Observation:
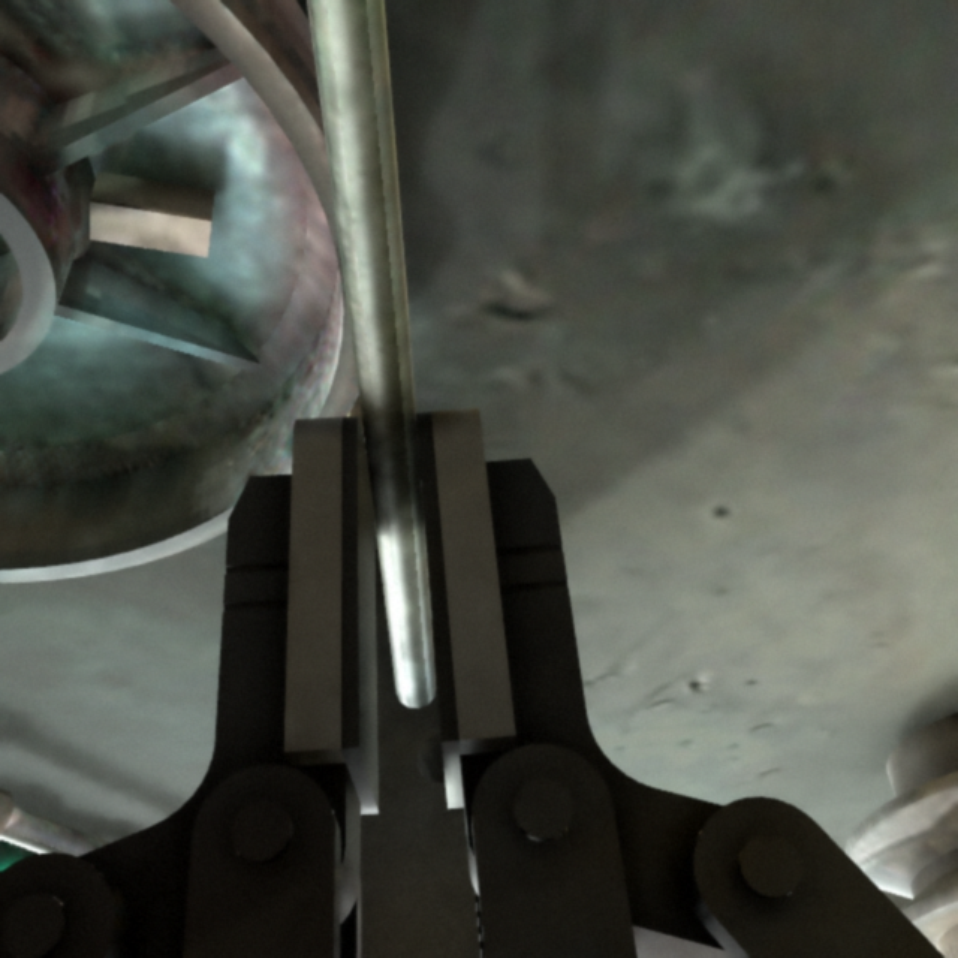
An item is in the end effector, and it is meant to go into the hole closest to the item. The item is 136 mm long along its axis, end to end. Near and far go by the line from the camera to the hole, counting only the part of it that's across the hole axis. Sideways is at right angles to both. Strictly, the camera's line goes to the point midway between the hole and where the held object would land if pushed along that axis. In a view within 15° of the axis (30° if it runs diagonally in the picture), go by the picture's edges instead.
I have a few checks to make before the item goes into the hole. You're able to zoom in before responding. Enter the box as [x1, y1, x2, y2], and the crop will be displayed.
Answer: [270, 510, 580, 820]
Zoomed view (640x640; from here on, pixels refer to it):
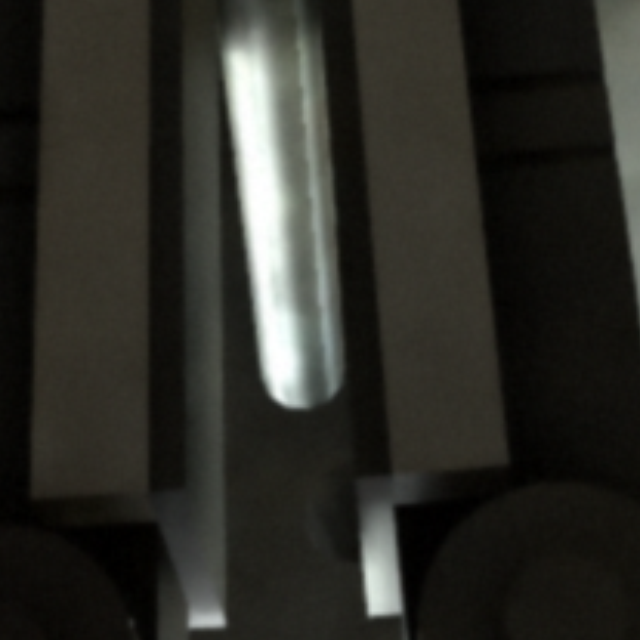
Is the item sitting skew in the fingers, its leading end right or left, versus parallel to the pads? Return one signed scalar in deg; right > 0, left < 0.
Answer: 0
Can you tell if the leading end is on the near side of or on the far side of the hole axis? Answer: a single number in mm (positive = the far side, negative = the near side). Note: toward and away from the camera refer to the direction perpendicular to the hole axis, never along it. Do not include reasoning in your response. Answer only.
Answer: 1.5
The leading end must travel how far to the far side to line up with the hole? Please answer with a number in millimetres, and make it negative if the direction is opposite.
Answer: -1.5
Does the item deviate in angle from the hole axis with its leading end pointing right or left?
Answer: Left
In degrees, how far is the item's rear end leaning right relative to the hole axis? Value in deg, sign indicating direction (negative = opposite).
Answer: 9
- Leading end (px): [303, 372]
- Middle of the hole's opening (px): [358, 509]
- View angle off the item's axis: 29 degrees
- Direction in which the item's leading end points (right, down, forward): [0.01, 0.64, 0.77]
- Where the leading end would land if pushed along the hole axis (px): [356, 491]
